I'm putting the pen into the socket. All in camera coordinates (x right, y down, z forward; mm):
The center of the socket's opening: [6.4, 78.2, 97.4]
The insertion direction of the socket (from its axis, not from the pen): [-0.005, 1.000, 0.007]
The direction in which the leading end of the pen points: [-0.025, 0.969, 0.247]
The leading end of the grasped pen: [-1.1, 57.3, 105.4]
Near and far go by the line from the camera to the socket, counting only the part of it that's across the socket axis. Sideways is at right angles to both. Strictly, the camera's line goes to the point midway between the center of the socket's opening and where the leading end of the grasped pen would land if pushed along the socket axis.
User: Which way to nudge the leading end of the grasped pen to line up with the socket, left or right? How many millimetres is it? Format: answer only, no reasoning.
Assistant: right, 7.8 mm
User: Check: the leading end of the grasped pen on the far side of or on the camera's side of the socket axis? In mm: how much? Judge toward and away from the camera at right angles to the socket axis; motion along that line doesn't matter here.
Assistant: far side, 8.0 mm
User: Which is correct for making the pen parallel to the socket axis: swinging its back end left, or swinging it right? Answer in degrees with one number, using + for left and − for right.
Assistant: 2
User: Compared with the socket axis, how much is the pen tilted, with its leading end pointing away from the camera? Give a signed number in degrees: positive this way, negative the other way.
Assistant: 14
